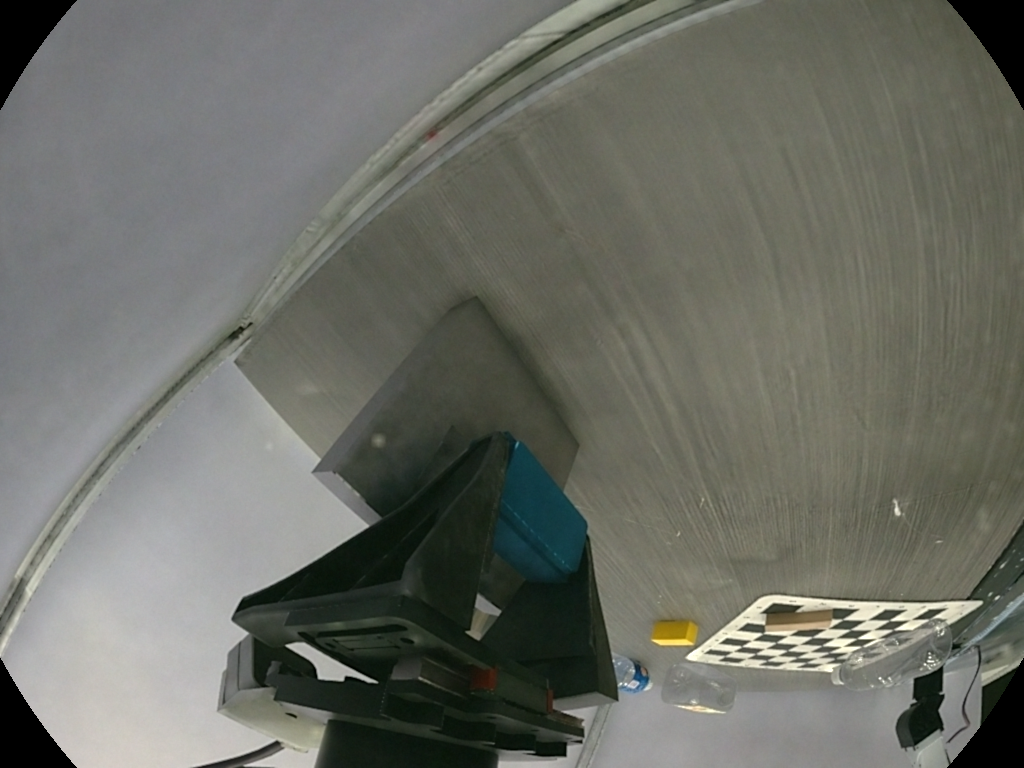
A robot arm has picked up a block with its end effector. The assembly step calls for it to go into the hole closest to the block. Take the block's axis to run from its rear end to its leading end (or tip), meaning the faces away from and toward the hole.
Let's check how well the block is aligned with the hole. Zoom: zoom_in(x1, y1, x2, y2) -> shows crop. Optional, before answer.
zoom_in(270, 370, 580, 680)
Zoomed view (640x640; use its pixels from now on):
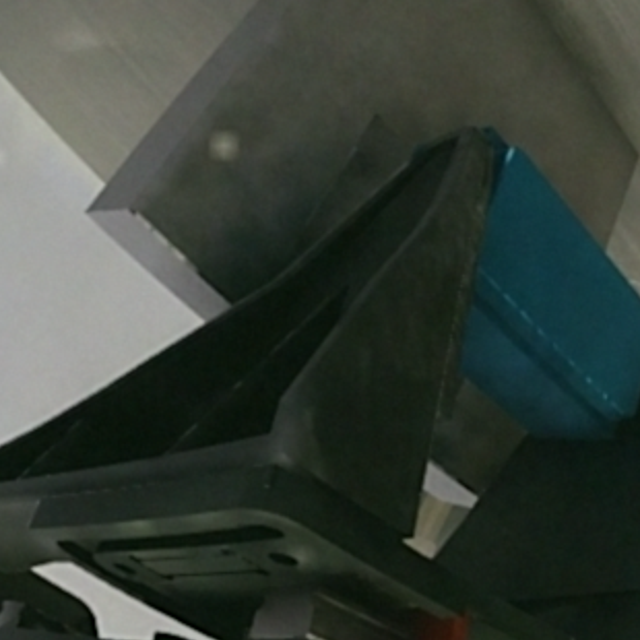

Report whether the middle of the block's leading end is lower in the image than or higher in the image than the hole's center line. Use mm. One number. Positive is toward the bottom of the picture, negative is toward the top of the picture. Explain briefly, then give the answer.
Leading end at (480, 303), hole at (435, 281)
Gap along the axis ≈ 9.9 mm
Pushed straight in, it lands at (446, 302)
Its miss has a component of 21.2 px toward the bottom of the picture
Scale that way ≈ 4.67 px/mm
Offset = 21.2 / 4.67 = 4.5 mm
Final answer: 4.5

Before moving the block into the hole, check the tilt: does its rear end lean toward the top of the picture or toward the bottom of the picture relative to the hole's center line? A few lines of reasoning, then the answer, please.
Leading end at (480, 303)
20 mm back along its center line: (561, 295)
If it were straight, that would be at (559, 304)
The difference has a component of 9.0 px toward the top of the picture
At about 5.19 px/mm, that's 9.0 / 5.19 = 1.7 mm
Its rear end leans asin(1.7 / 20) = 5° that way, so its leading end points toward the bottom of the picture
Final answer: up

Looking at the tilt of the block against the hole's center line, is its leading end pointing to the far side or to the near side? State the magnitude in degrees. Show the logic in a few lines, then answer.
If it were straight, the block would be seen about 48° from end-on
It's seen about 51° from end-on
Its rear end leans 51 - 48 = 3° to the far side, so its leading end points to the near side
Final answer: near side, 3 deg

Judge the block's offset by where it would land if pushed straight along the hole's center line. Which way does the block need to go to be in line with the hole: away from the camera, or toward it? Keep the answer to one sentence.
It needs to go toward the camera.

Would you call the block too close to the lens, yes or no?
No
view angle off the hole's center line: 45 deg
